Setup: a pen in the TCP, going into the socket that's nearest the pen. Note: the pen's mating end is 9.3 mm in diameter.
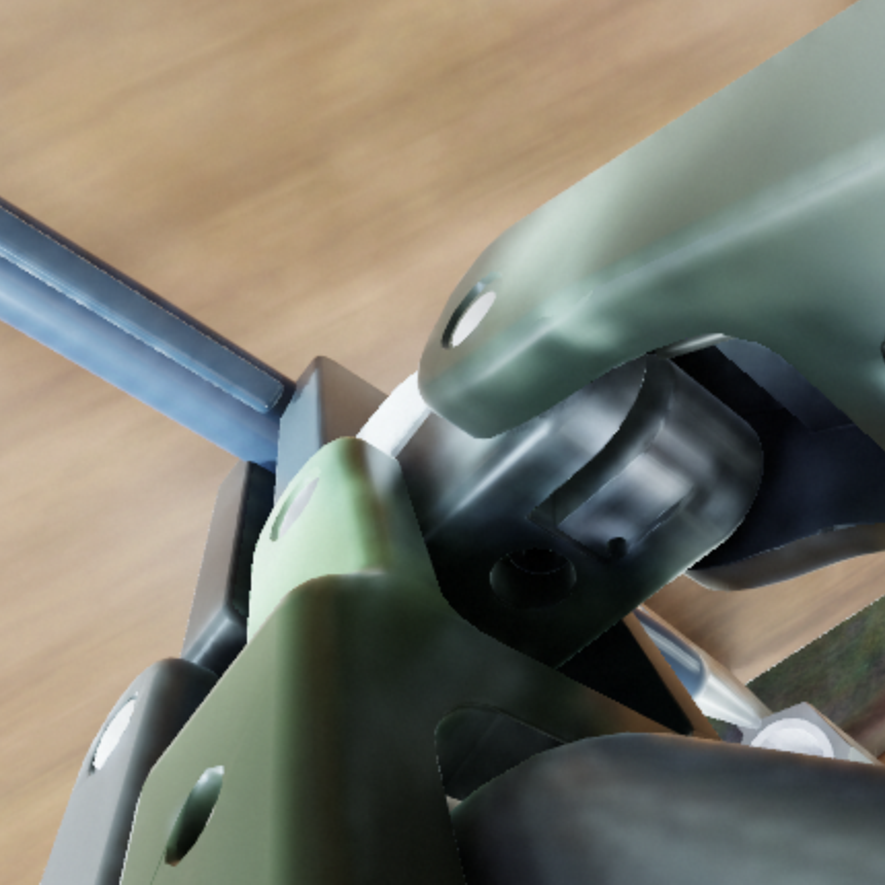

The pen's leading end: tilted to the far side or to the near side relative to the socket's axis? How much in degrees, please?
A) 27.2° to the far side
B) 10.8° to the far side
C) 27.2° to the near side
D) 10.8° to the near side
D
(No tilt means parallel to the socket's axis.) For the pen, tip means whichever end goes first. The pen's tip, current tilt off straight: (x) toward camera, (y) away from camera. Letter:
x
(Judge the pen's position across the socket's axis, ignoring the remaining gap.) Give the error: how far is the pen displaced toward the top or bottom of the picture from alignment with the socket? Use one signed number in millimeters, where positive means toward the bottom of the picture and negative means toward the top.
-3.1 mm
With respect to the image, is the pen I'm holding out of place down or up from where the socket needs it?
up
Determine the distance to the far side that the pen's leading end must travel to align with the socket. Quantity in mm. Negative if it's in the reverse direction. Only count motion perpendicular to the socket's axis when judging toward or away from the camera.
-3.9
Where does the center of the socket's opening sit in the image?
(786, 770)
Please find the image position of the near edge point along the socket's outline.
(818, 793)
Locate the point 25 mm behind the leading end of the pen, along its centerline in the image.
(641, 653)
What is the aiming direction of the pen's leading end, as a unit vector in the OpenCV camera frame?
[0.73, 0.55, 0.41]
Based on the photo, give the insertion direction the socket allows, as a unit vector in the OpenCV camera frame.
[0.60, 0.58, 0.56]
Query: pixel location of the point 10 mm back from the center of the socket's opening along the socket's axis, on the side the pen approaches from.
(752, 746)
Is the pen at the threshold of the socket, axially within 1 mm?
no
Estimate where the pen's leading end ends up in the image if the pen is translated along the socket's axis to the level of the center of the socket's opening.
(779, 739)
